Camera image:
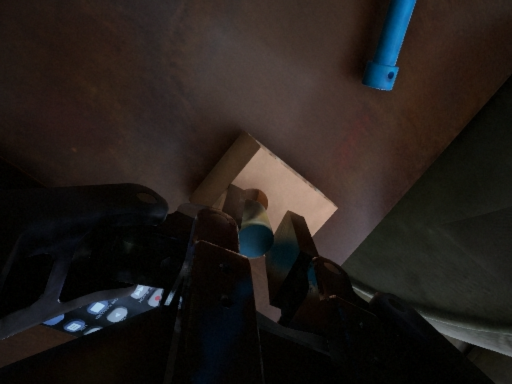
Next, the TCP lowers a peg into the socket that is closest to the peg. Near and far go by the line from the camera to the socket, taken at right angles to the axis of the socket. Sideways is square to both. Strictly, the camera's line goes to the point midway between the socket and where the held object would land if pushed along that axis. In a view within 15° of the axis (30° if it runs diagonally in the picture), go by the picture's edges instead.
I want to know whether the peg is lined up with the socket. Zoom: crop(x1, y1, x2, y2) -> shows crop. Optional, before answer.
crop(190, 160, 300, 270)
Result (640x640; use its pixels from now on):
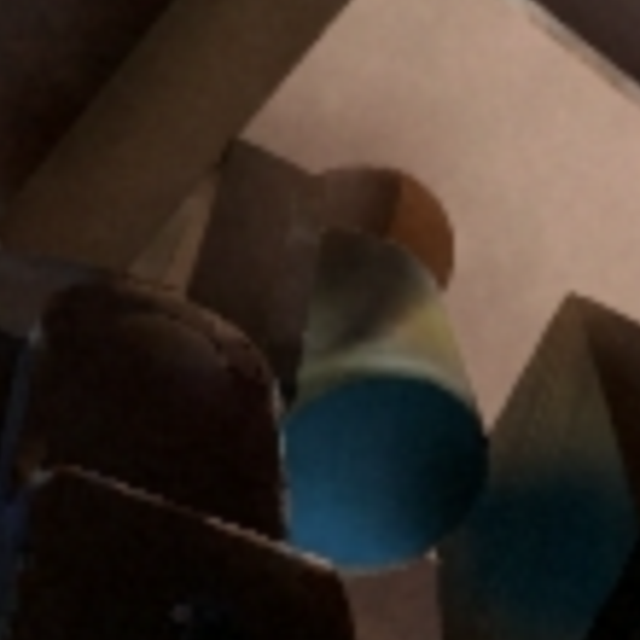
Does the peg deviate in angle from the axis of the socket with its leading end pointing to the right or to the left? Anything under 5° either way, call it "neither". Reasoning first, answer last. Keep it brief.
Leading end at (325, 325)
10 mm back along its center line: (343, 404)
If it were straight, that would be at (372, 399)
The difference has a component of 26.6 px to the left
At about 14.03 px/mm, that's 26.6 / 14.03 = 1.9 mm
Its rear end leans asin(1.9 / 10) = 11° that way, so its leading end points to the right
=> right
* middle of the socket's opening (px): (340, 275)
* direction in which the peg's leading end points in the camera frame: [-0.16, -0.50, 0.85]
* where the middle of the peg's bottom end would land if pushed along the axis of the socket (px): (313, 307)
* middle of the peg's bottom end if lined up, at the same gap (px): (352, 293)
